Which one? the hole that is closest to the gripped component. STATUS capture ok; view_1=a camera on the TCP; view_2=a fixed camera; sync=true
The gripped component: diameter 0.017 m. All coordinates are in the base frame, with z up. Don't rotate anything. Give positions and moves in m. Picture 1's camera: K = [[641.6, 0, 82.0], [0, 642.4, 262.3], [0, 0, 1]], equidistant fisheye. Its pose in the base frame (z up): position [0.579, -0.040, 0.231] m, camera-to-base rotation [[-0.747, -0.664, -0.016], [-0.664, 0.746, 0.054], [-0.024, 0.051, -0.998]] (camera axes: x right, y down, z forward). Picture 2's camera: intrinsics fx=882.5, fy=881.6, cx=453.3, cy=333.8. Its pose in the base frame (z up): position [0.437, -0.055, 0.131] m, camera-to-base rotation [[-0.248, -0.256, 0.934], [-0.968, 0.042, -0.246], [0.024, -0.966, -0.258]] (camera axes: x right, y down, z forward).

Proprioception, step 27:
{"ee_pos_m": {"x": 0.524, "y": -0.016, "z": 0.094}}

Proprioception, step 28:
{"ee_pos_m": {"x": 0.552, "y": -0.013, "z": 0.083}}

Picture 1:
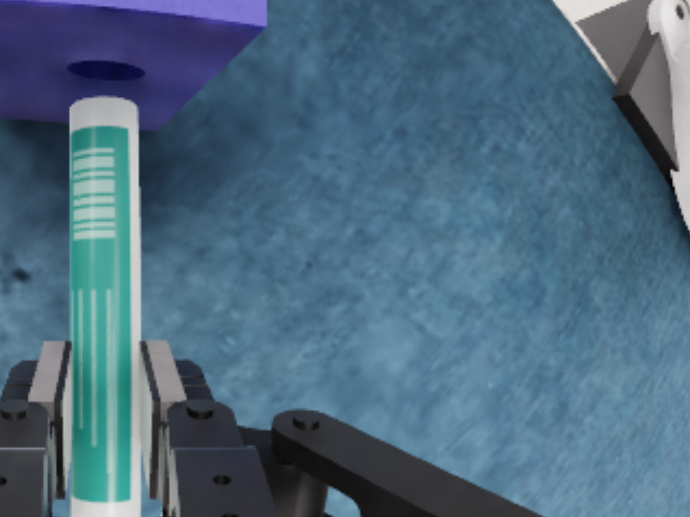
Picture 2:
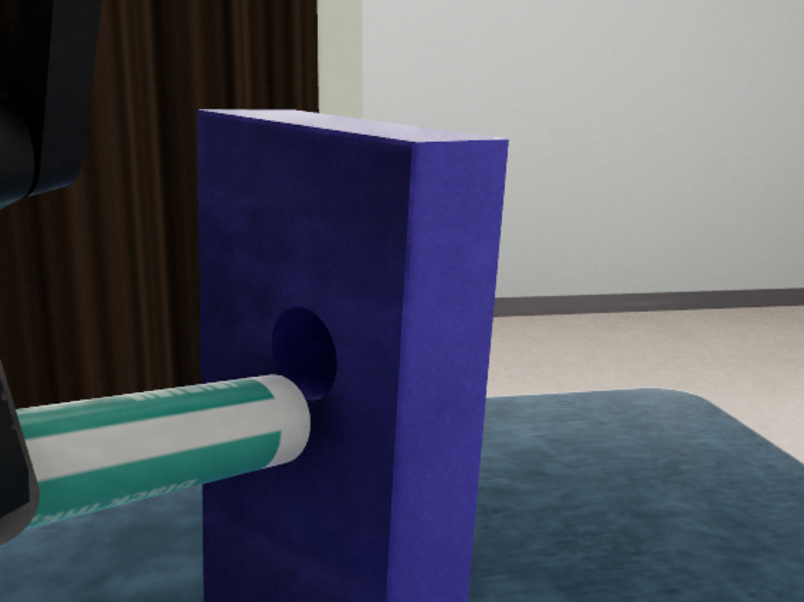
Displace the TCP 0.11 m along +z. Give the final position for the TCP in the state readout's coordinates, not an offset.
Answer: {"x": 0.552, "y": -0.013, "z": 0.193}
